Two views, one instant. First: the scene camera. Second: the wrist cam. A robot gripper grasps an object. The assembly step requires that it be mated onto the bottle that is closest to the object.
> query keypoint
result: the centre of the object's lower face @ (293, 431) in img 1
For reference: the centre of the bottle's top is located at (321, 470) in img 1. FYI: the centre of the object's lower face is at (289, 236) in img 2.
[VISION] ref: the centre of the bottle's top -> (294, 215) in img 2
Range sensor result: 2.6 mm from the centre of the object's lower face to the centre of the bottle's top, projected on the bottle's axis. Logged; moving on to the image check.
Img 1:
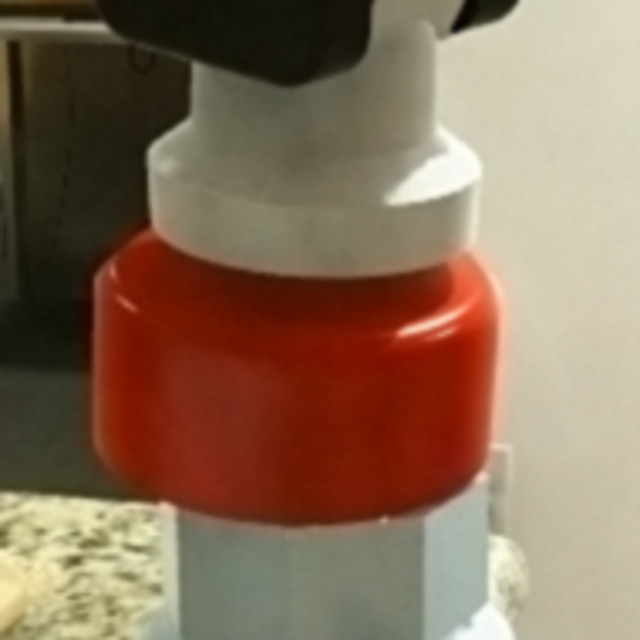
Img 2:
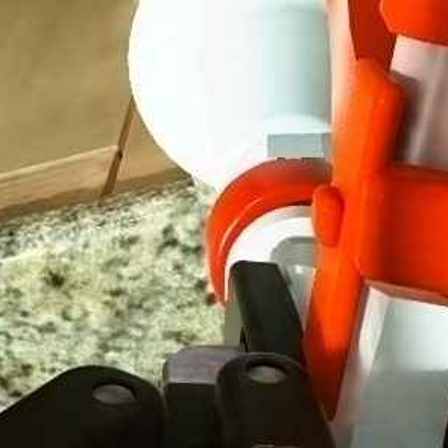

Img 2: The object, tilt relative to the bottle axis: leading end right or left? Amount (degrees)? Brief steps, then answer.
Leading end at (289, 236)
50 mm back along its center line: (330, 364)
If it were straight, that would be at (299, 397)
The difference has a component of 33.2 px right
At about 6.65 px/mm, that's 33.2 / 6.65 = 5.0 mm
Its rear end leans asin(5.0 / 50) = 6° that way, so its leading end points left
Answer: left, 6°
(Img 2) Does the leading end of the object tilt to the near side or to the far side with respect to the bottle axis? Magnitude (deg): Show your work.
If it were straight, the object would be seen about 30° from end-on
It's seen about 24° from end-on
Its rear end leans 30 - 24 = 6° to the near side, so its leading end points to the far side
Answer: far side, 6°
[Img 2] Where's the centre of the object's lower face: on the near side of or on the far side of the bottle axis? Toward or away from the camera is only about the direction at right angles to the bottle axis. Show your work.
Img 2: leading end at (289, 236), bottle at (294, 215)
Img 1: leading end at (293, 431), bottle at (321, 470)
Let g be the gap along the axis, d the offset away from img 2's camera, and s the offset to the right in img 2
s ≈ -1.1 mm
In img 2 it looks 4.1 mm out along the axis: 0.48 g + 0.88 d + 0.01 s = 4.1
In img 1 it looks 3.3 mm out along the axis: 0.95 g + 0.15 d - 0.28 s = 3.3
Solving: g = 2.6 mm, d = 3.2 mm
Answer: far side
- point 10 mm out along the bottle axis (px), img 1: (320, 353)
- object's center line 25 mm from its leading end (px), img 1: (304, 145)
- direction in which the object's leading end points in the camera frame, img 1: [-0.05, 0.93, 0.36]
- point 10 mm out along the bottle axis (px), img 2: (295, 240)
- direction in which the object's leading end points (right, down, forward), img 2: [0.02, -0.33, 0.94]
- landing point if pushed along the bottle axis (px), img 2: (289, 230)
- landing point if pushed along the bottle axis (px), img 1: (293, 461)
